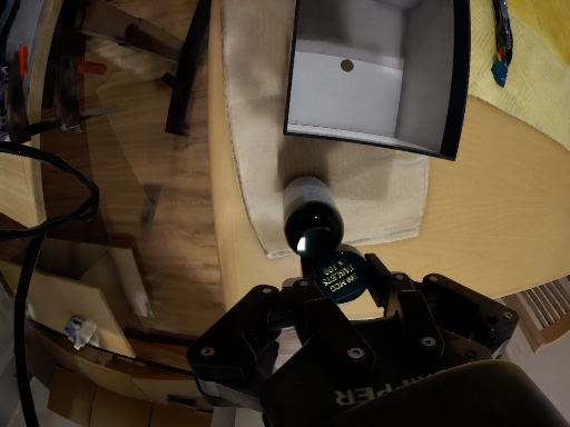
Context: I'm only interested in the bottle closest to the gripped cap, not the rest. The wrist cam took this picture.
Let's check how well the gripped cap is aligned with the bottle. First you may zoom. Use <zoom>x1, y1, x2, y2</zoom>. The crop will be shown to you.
<zoom>260, 170, 380, 290</zoom>
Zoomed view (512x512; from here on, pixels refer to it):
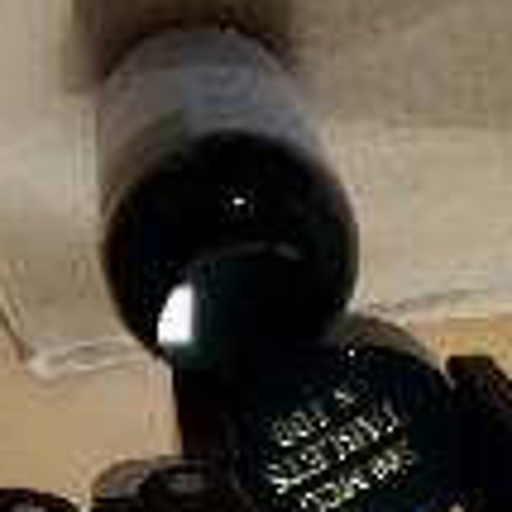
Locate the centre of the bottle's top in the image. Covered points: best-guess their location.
(249, 330)
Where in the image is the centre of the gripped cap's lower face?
(334, 427)
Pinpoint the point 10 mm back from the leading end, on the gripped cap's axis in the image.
(343, 455)
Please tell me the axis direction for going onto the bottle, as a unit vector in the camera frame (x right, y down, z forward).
[-0.01, -0.41, 0.91]
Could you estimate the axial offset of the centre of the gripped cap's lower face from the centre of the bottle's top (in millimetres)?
16.6
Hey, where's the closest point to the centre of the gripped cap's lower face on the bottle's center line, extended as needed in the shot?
(263, 387)
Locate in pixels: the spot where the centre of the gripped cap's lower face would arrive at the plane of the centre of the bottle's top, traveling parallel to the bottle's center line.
(316, 369)
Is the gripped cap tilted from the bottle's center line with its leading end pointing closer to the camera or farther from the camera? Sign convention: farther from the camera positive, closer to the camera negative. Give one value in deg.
+12
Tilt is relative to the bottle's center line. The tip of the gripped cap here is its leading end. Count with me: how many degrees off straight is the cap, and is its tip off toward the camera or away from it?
12 degrees, away from the camera.
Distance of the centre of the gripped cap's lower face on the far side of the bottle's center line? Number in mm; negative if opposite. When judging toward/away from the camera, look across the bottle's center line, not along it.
+11.9
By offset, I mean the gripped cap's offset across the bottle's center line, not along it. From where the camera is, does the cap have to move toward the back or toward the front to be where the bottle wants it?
front
